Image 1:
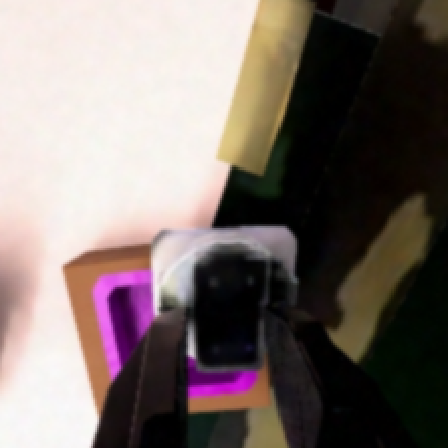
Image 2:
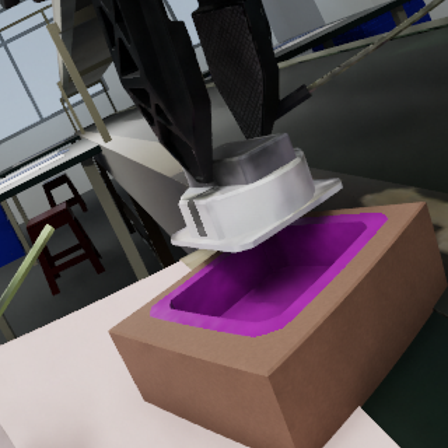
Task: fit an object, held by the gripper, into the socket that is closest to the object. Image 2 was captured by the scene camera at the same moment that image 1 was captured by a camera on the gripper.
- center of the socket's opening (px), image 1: [177, 336]
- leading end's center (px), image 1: [222, 290]
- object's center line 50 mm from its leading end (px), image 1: [243, 360]
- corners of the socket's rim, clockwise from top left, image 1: [104, 287], [234, 272], [245, 382], [126, 392]
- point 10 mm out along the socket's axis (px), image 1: [174, 347]
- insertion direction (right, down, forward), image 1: [0.05, -0.28, 0.96]
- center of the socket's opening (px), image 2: [267, 266]
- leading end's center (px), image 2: [257, 218]
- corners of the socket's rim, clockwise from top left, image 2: [160, 307], [264, 227], [374, 220], [269, 325]
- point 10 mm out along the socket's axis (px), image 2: [255, 237]
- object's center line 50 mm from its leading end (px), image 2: [205, 83]
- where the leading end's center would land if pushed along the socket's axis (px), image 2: [263, 234]
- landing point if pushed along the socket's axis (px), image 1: [221, 285]
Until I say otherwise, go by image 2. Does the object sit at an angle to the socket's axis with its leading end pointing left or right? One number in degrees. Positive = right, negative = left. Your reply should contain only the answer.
-3
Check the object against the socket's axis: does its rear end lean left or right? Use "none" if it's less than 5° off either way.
none
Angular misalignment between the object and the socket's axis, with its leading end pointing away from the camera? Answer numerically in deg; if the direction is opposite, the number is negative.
-1
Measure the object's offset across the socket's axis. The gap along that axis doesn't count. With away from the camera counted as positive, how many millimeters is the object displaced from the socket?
28.5 mm
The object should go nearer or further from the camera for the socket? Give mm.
Nearer, 28.5 mm.
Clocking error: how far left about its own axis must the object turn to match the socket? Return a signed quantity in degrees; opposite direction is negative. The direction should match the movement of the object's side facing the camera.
-6
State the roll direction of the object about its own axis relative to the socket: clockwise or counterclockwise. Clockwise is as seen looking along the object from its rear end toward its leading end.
clockwise
